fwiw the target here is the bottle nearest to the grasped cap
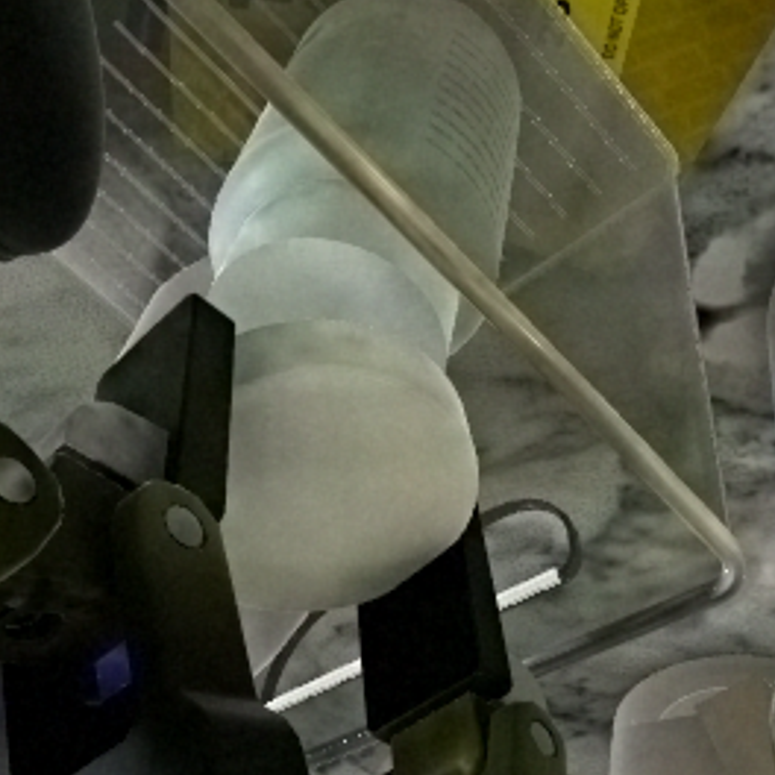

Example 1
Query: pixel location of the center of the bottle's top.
(322,347)

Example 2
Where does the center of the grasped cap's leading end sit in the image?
(307,452)

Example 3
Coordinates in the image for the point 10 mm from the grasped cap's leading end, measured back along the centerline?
(313,500)

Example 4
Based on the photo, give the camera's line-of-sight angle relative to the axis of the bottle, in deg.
38°

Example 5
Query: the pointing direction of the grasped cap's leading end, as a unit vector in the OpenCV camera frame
[-0.13, -0.66, 0.74]

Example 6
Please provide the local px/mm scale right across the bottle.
6.2

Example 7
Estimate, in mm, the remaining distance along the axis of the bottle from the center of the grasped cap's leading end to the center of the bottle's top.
25.9 mm

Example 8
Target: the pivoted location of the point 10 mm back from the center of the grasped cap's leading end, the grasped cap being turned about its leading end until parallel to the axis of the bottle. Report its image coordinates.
(293,500)

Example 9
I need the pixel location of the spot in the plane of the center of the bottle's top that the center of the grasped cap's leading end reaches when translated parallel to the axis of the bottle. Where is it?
(338,346)

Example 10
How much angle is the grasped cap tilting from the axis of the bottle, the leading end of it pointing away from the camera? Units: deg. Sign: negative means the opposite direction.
5

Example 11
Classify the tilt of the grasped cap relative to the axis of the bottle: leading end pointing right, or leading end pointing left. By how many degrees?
left, 15°

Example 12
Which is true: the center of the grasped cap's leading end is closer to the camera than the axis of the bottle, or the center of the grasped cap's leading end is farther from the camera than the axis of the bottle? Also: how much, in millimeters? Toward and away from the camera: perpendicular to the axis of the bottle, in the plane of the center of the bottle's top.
closer, 1.2 mm

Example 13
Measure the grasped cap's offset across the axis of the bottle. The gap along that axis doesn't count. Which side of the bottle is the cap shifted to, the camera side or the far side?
The camera side, 1.2 mm.
